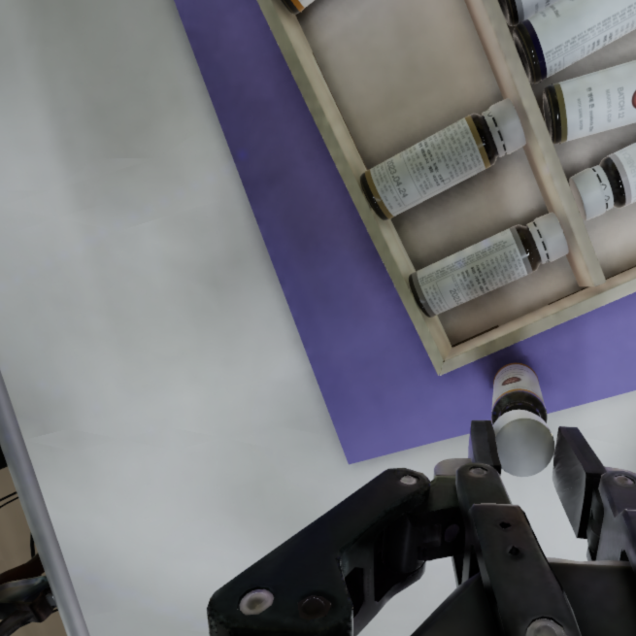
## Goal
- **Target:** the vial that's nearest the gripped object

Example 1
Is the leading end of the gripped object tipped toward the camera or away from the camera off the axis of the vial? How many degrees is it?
4° away
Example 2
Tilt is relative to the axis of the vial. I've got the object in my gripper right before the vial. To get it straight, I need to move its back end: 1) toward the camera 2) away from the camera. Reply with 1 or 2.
2
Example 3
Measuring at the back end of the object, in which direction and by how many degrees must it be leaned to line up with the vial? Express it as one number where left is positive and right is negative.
+7°
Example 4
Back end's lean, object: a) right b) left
a
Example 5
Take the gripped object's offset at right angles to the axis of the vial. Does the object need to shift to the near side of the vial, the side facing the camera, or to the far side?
far
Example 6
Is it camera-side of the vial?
Yes.
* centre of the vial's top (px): (519, 425)
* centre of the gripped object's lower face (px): (518, 436)
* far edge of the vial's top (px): (521, 446)
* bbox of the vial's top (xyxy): [498, 405, 542, 446]
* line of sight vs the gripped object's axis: 18°
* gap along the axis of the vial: 21.8 mm
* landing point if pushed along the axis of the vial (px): (516, 417)
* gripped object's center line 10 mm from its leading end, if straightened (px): (519, 447)
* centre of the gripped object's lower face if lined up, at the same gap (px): (522, 446)
